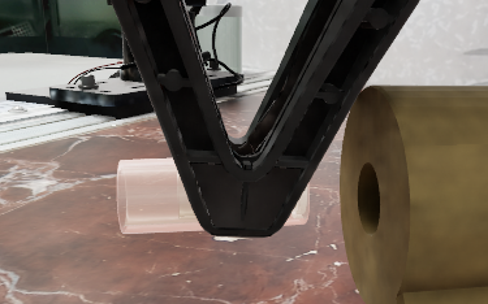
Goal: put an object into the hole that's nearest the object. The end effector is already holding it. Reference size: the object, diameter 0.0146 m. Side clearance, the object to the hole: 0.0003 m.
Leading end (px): [303, 190]
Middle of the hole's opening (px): [368, 199]
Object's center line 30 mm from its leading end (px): [152, 195]
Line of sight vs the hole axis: 72 deg
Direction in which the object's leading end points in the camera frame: [0.98, -0.03, 0.20]
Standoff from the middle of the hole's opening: 1.33 cm
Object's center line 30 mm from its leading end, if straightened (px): [152, 195]
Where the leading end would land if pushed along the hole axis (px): [365, 188]

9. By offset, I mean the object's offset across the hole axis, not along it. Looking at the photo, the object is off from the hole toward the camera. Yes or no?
No

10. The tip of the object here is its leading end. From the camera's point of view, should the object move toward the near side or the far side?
Toward the near side.
